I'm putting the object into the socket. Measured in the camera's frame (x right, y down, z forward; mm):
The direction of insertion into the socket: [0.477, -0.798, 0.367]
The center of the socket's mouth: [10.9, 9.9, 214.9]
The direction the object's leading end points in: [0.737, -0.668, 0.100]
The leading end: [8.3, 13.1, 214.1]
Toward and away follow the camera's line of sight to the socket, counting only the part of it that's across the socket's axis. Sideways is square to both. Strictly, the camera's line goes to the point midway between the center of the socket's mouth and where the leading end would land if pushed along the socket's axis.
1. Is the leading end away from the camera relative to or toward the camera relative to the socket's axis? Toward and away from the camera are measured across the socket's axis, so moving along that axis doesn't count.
away
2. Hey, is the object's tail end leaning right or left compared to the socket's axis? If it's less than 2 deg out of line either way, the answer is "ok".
left
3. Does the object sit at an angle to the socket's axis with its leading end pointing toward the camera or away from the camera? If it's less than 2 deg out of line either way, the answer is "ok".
toward
